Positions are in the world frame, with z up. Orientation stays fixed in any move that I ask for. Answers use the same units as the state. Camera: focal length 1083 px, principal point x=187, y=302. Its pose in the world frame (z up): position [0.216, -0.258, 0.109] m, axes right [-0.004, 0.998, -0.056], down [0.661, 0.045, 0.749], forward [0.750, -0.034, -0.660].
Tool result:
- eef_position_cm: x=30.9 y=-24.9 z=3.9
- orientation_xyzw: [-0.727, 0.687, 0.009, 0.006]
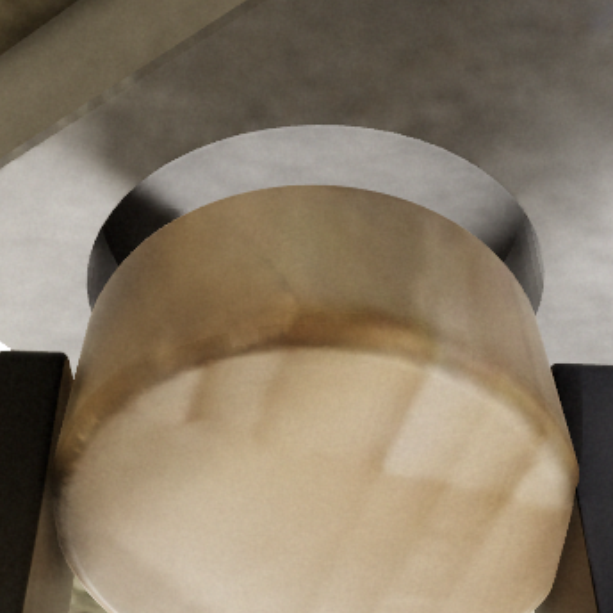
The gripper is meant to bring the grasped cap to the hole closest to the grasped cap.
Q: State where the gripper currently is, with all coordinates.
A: x=30.9 y=-24.9 z=3.9

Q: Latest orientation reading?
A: [-0.727, 0.687, 0.009, 0.006]

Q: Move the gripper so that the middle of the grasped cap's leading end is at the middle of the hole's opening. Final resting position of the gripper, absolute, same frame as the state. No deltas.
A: x=31.1 y=-24.8 z=2.6
